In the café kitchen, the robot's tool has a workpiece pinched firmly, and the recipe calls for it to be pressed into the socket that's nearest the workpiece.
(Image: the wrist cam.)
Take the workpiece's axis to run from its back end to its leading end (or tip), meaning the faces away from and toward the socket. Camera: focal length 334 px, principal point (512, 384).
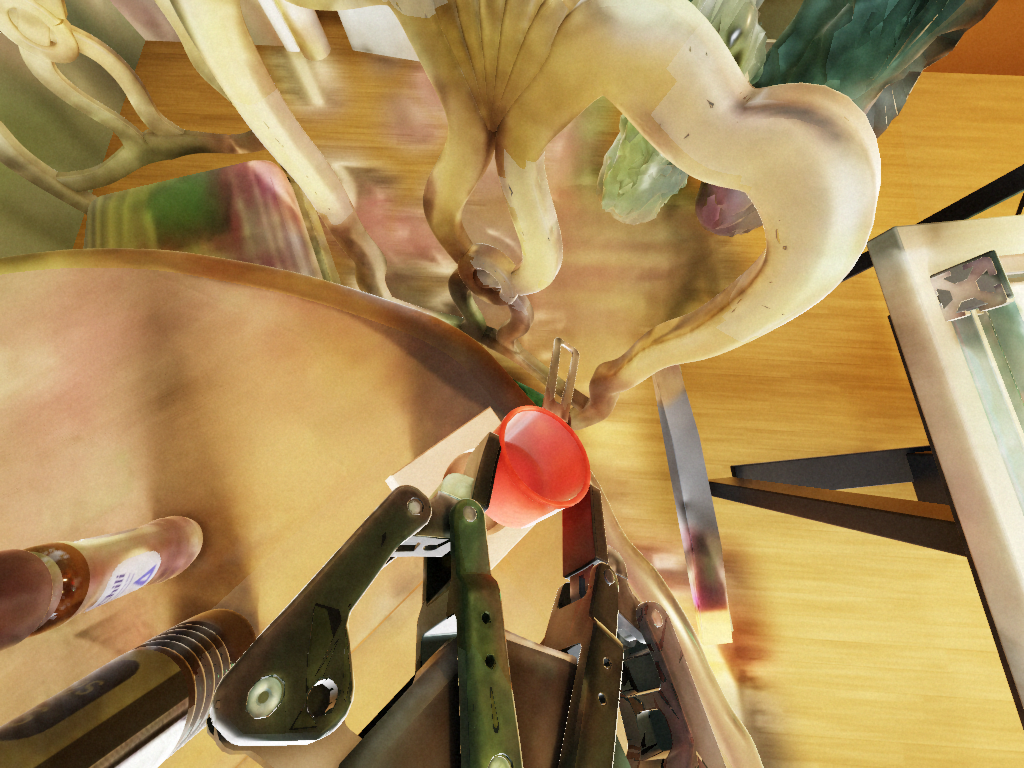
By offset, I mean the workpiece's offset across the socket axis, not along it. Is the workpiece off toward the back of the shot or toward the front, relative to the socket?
Toward the back
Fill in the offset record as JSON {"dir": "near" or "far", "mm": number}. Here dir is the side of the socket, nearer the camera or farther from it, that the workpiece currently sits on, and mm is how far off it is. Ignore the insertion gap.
{"dir": "far", "mm": 6}
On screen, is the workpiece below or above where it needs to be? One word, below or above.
above
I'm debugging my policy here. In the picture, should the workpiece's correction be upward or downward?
Downward
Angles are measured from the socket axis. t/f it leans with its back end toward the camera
false
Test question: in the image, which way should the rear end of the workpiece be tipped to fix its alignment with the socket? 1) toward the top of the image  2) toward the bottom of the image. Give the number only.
2
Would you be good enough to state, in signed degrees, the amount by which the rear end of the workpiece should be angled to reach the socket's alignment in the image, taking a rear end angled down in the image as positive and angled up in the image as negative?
+17°
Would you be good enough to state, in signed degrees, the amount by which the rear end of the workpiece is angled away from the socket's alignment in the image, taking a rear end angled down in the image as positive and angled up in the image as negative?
-17°
